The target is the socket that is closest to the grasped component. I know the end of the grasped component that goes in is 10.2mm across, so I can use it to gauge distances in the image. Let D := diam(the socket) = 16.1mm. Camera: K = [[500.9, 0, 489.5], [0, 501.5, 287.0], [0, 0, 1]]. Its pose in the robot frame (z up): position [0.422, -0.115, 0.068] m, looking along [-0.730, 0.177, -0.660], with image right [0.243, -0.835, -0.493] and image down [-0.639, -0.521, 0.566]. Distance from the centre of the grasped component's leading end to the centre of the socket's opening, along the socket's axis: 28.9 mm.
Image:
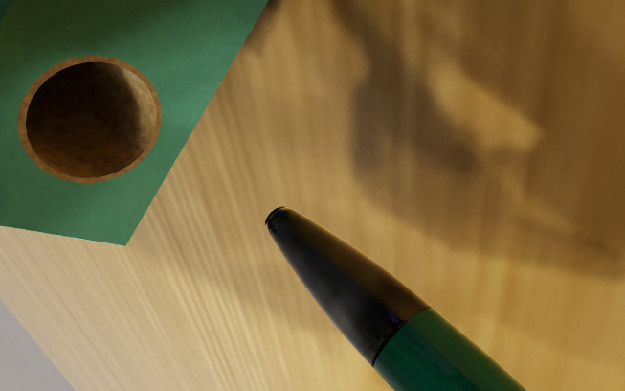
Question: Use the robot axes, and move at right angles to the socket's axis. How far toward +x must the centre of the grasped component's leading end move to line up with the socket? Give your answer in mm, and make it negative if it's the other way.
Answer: -1.7
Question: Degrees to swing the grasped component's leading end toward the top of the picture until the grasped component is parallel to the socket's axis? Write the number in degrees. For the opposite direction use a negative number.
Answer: -9
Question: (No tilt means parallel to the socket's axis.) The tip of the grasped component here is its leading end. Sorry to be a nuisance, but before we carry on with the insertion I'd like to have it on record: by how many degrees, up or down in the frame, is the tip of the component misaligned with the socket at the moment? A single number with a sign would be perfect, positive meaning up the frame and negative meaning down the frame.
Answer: +9°
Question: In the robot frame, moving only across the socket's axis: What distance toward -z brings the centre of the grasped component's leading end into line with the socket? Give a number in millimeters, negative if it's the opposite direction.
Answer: -2.0
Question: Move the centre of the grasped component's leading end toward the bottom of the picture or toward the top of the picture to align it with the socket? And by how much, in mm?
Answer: down, 2.6 mm
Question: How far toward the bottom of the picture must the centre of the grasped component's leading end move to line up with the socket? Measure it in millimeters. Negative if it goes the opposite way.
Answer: 2.6
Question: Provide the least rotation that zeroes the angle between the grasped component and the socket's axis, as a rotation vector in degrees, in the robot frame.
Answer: [8, 0, 5]
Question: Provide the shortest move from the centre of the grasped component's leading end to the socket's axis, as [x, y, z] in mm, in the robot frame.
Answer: [-1.7, 0.0, 2.0]
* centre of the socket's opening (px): [98, 123]
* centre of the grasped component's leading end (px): [275, 215]
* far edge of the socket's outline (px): [143, 151]
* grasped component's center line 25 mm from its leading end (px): [420, 353]
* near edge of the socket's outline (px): [39, 86]
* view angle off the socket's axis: 40°
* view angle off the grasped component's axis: 57°
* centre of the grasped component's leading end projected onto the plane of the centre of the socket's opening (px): [108, 106]
